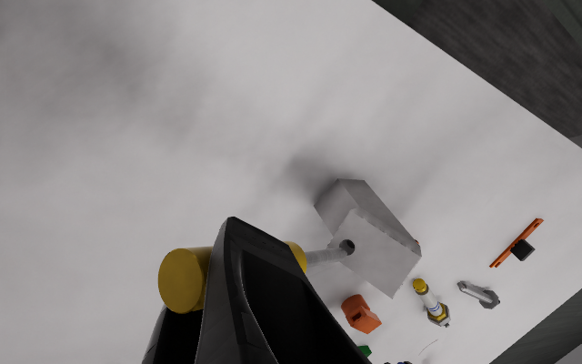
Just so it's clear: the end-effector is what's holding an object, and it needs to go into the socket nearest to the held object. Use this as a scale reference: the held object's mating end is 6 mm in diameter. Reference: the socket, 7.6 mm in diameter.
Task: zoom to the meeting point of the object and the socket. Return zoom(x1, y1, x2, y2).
zoom(300, 220, 400, 320)
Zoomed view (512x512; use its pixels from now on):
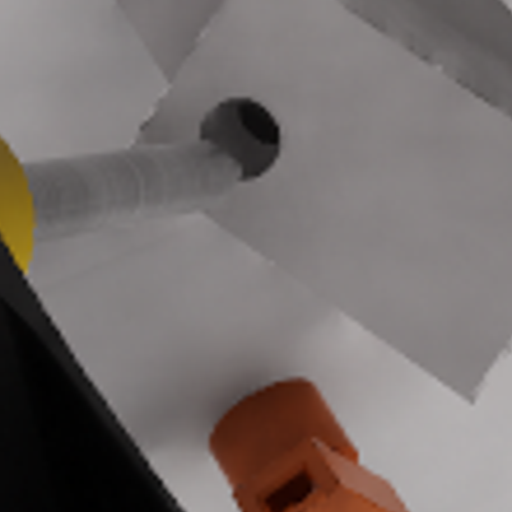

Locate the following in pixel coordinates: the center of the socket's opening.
[239, 139]

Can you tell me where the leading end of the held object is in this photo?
[227, 170]

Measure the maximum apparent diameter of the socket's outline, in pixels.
84 px

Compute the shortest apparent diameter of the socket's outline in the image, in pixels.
79 px

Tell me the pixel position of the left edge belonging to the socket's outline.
[199, 137]

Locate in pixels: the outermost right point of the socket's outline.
[280, 141]

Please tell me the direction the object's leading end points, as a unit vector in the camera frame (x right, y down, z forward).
[0.50, 0.10, 0.86]

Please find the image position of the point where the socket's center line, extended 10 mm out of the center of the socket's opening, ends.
[221, 155]

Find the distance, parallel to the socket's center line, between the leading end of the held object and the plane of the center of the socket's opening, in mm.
Hard to tell from nearly end-on: roughly 3 to 22 mm. A look from the side would help.

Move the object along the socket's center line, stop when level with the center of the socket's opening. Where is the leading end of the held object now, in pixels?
[239, 159]

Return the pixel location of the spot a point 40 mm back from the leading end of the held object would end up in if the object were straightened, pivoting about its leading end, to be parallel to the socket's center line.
[133, 261]

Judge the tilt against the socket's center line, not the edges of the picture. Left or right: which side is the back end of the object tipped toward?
Left

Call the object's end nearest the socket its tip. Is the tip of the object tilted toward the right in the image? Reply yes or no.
yes

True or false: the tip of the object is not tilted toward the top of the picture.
True

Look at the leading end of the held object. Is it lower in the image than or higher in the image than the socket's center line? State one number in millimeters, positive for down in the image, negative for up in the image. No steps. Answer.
2

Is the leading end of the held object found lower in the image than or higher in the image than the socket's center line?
Lower
